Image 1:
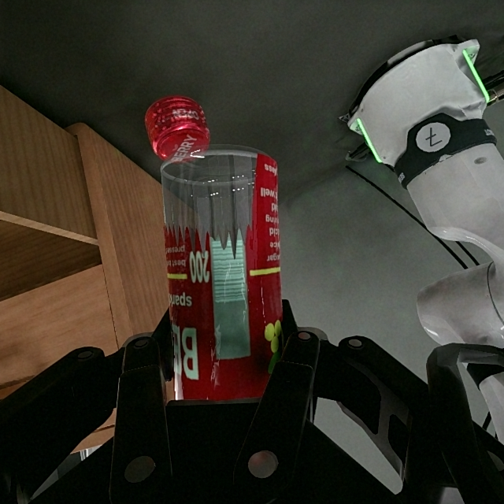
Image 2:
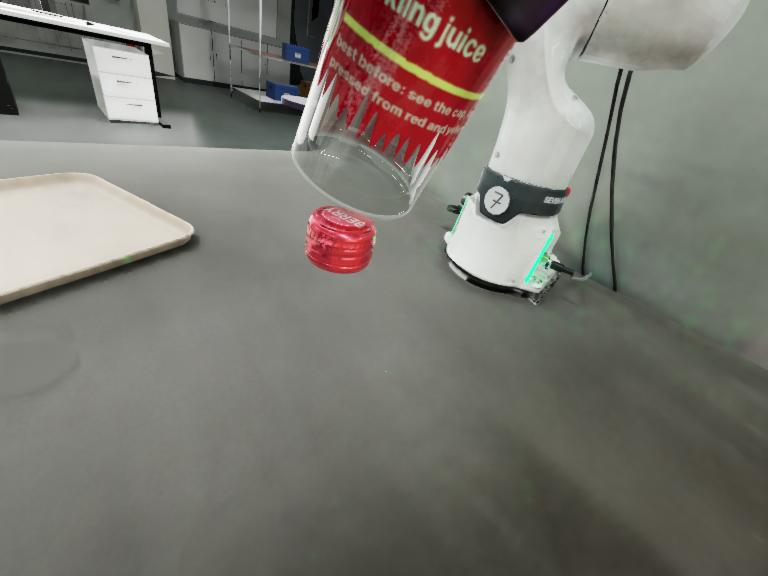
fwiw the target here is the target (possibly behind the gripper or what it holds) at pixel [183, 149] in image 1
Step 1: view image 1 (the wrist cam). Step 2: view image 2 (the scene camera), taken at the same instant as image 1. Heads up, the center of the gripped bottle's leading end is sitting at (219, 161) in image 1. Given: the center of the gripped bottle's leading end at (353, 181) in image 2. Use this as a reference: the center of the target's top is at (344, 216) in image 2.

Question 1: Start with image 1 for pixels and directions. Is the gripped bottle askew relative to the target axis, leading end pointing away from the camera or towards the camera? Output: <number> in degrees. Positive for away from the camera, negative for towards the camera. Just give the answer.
-13

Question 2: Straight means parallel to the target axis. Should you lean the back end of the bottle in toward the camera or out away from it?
toward

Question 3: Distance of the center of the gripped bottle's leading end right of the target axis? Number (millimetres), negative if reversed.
14.3

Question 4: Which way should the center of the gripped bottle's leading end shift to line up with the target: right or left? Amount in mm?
14.3 mm left

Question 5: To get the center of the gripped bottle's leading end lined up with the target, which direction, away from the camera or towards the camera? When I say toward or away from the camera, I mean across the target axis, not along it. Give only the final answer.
Towards

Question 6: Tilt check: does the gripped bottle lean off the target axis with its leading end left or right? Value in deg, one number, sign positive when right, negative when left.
14
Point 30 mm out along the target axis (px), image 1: (200, 206)
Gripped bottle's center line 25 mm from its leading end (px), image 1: (221, 214)
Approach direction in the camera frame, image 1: [-0.30, -0.93, 0.22]
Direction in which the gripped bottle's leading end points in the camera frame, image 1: [-0.05, -1.00, 0.00]
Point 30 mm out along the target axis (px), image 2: (356, 137)
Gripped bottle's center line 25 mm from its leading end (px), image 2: (378, 126)
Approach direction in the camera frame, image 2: [-0.21, 0.81, 0.55]
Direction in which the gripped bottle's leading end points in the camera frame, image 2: [-0.44, 0.59, 0.68]
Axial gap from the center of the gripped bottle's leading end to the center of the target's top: 10.1 mm
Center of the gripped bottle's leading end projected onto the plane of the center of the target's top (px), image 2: (349, 204)
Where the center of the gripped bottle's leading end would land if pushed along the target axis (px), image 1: (213, 143)
